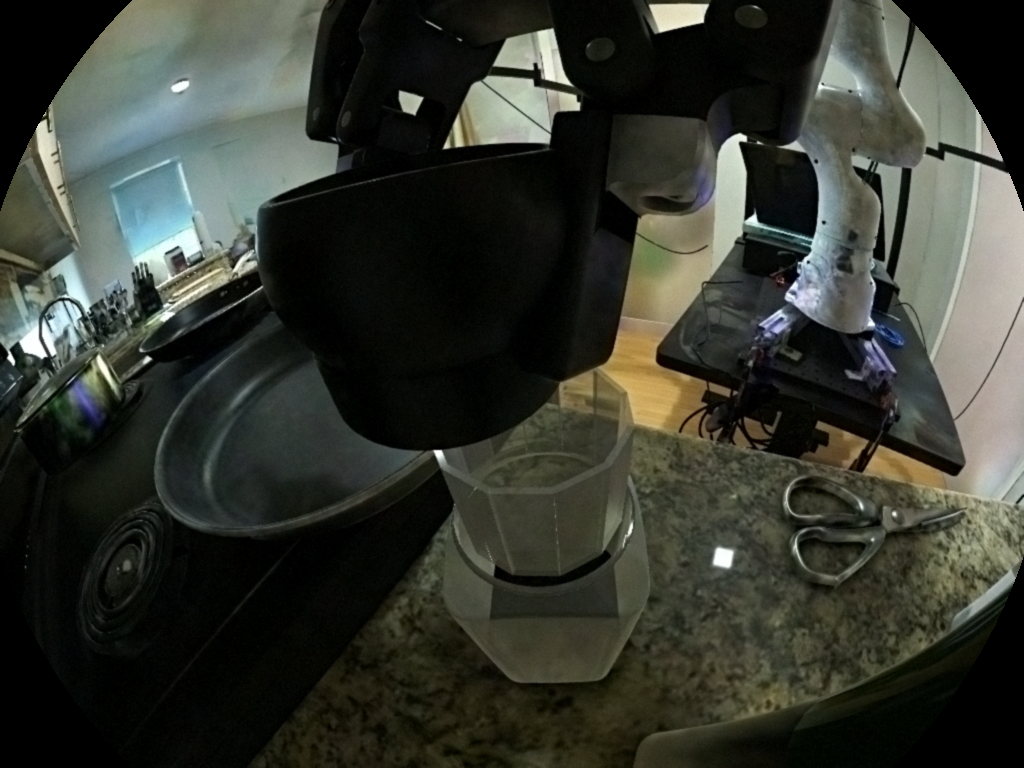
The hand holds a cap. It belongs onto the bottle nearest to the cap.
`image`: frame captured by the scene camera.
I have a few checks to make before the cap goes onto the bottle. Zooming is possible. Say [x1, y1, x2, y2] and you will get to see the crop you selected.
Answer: [250, 130, 820, 700]
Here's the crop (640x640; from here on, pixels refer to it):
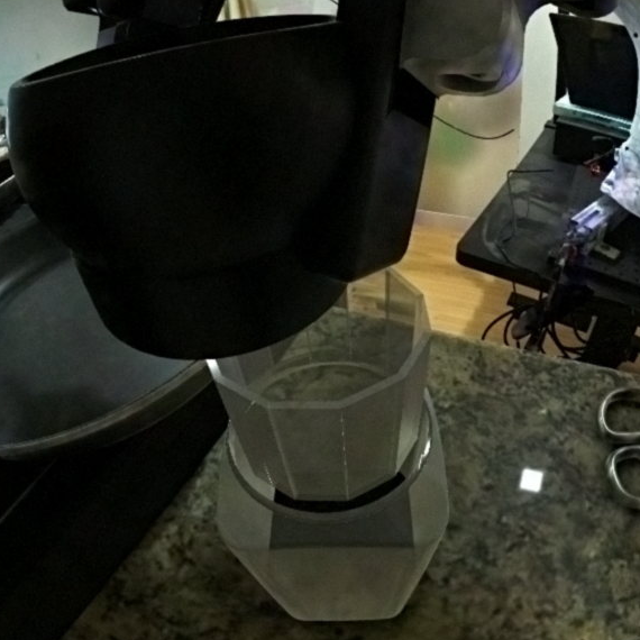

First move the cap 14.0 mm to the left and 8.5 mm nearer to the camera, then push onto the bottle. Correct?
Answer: Not yet. That move goes the wrong way. Swing the cap's tail end 2° to the left and 4° further from the camera, pivoting on its bottom. Shift the cap 14.0 mm to the right and 8.5 mm nearer to the camera. Then guide it straight on.
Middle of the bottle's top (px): (313, 316)
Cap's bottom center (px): (221, 259)
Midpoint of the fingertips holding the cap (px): (231, 234)
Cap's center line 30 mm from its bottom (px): (187, 94)
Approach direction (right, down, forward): [0.13, 0.80, 0.58]
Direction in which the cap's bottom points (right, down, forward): [0.08, 0.77, 0.64]
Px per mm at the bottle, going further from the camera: 3.7
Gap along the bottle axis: 10.2 mm
